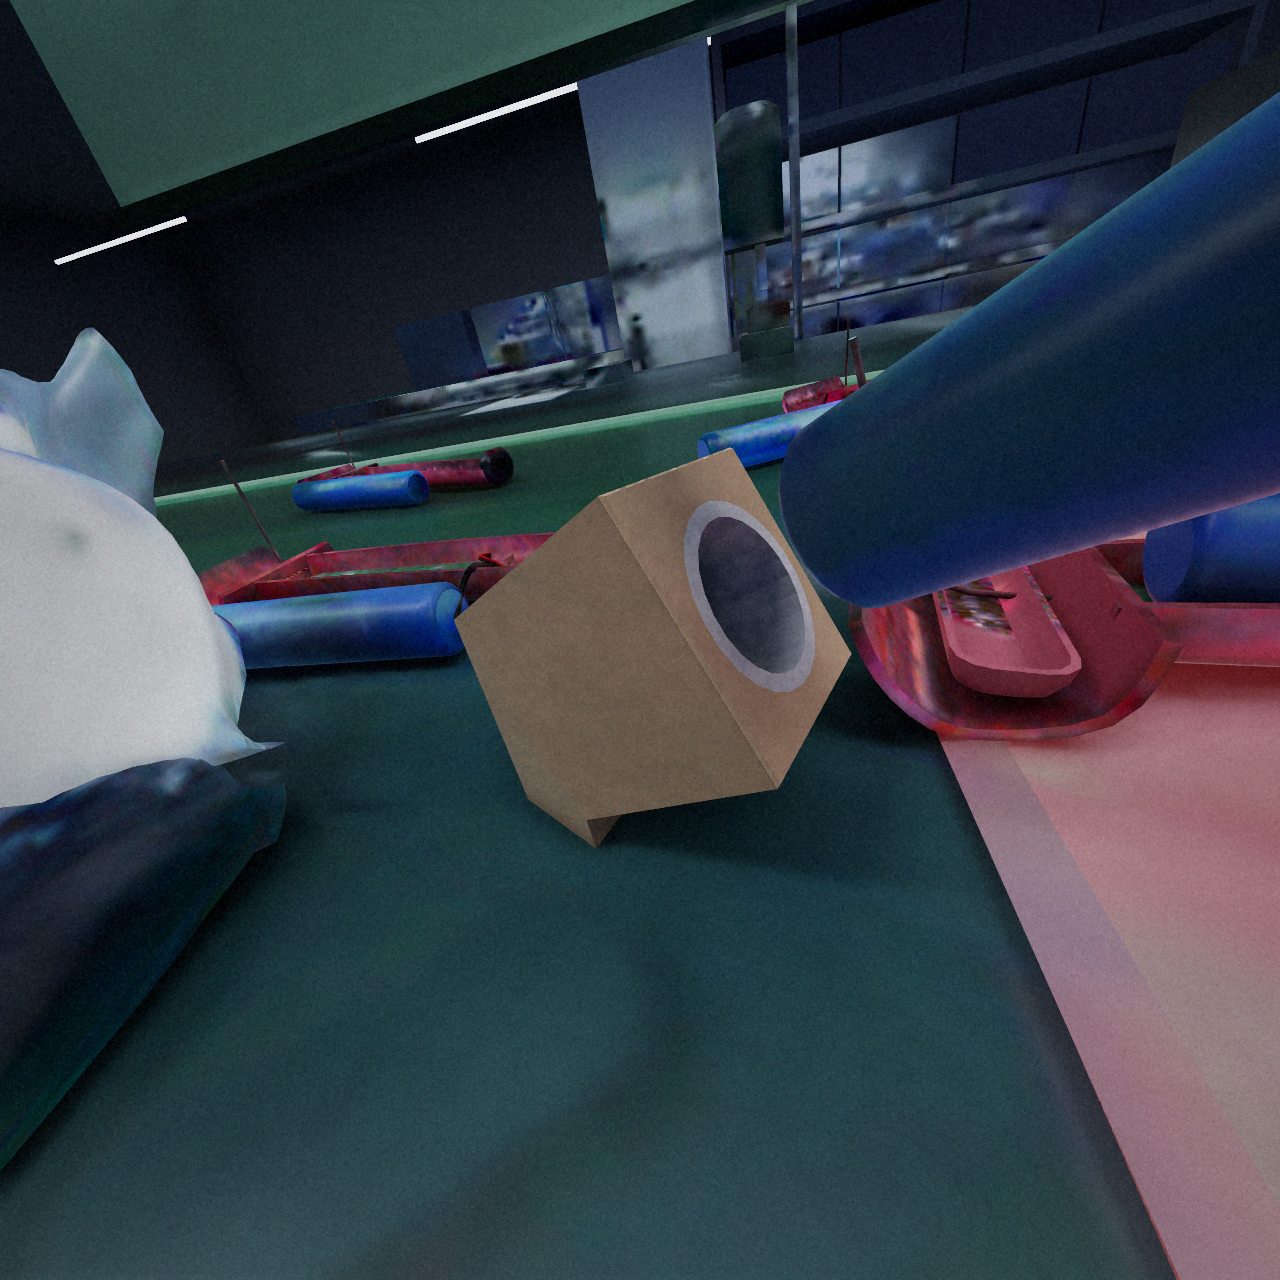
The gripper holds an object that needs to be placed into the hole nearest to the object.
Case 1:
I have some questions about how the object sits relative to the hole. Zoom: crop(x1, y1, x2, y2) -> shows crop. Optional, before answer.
crop(490, 0, 1280, 790)
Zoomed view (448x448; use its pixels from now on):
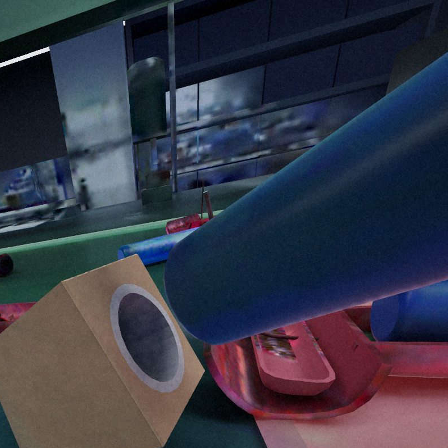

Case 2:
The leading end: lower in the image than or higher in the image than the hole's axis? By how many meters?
0.0038 m higher

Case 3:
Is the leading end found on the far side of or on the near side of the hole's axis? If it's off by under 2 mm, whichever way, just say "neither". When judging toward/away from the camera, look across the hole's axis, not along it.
neither

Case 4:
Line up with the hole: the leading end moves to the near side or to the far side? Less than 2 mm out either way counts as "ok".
ok

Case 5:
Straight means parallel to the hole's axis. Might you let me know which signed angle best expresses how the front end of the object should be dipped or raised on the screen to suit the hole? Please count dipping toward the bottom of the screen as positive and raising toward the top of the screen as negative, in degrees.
+2.5°

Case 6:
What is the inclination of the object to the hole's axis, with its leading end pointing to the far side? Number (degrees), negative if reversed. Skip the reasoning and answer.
14.0

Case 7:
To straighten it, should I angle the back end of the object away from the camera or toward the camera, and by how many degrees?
Away from the camera, 14.0 degrees
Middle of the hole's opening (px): (150, 336)
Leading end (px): (197, 295)
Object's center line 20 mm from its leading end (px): (294, 249)
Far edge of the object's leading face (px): (223, 283)
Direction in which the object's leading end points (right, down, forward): [-0.51, 0.21, 0.83]
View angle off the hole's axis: 61.0°
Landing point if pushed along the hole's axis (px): (142, 324)
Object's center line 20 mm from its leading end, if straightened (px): (297, 242)
